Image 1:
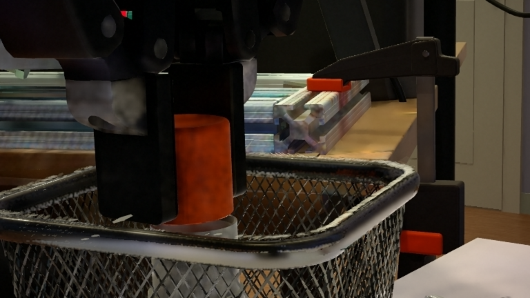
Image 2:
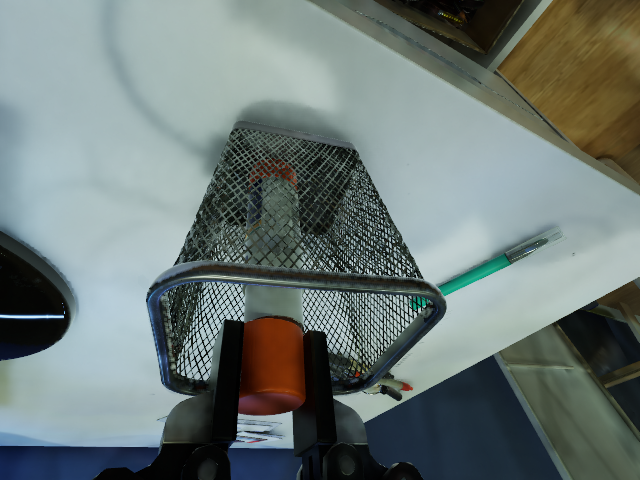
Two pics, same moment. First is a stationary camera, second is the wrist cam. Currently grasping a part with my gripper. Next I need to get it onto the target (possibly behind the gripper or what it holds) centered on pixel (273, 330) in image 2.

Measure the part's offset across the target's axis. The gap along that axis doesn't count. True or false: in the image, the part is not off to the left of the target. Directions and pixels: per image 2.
False
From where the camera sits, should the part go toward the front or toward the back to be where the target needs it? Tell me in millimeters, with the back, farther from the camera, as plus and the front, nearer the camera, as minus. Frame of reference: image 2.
+2.0 mm
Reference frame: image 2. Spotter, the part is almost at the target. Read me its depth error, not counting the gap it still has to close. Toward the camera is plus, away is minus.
+2.0 mm
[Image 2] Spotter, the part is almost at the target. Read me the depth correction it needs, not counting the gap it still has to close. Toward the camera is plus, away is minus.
-2.0 mm
